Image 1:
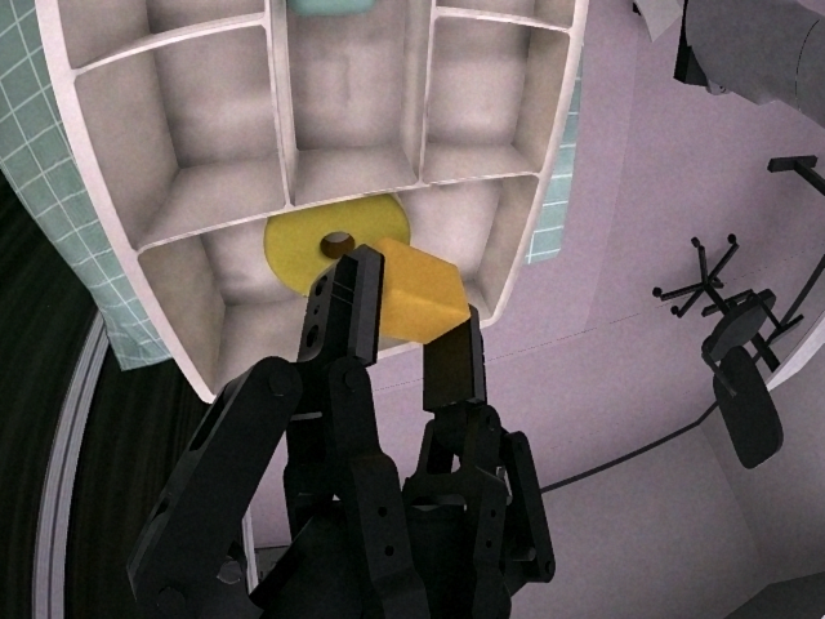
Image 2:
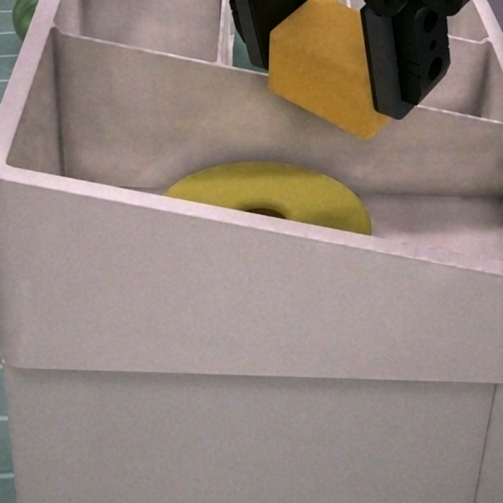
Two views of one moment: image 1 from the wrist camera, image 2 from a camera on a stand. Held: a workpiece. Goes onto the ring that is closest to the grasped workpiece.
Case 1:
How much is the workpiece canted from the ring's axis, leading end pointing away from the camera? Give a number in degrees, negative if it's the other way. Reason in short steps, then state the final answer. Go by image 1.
If it were straight, the workpiece would be seen about 42° from end-on
It's seen about 56° from end-on
Its back end leans 56 - 42 = 14° away from the camera, so its leading end points toward the camera
=> -14
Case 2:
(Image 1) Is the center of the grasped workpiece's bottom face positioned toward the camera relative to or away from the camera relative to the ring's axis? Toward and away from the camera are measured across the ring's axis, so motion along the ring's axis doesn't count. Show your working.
Image 1: leading end at (401, 267), ring at (338, 249)
Image 2: leading end at (339, 95), ring at (261, 215)
Let g be the gap along the axis, d the offset away from image 1's camera, and s the offset to the right in image 1
s ≈ 22.9 mm
In image 1 it looks 8.8 mm out along the axis: 0.61 g + 0.79 d - 0.09 s = 8.8
In image 2 it looks 35.6 mm out along the axis: 0.84 g - 0.54 d + 0.07 s = 35.6
Solving: g = 33.0 mm, d = -11.7 mm
=> Toward
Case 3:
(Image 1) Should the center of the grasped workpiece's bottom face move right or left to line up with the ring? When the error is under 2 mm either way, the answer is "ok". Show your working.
Leading end at (401, 267), ring at (338, 249)
Gap along the axis ≈ 32.9 mm
Pushed straight on, it lands at (386, 216)
Its miss has a component of 53.9 px right
Scale that way ≈ 2.35 px/mm
Offset = 53.9 / 2.35 = 22.9 mm
=> Left
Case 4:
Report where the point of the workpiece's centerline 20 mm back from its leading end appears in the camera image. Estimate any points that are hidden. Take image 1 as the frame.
(410, 317)
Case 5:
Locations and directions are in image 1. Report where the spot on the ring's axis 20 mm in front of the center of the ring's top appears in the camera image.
(341, 279)
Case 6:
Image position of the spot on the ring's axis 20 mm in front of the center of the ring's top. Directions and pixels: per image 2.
(264, 156)
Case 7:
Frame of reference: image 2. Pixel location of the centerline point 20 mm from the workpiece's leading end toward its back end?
(344, 41)
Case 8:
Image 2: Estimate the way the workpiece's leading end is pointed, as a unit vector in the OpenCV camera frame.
[-0.01, 0.66, 0.75]
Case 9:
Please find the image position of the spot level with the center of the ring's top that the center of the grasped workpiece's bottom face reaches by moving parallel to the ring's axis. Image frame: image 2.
(332, 191)
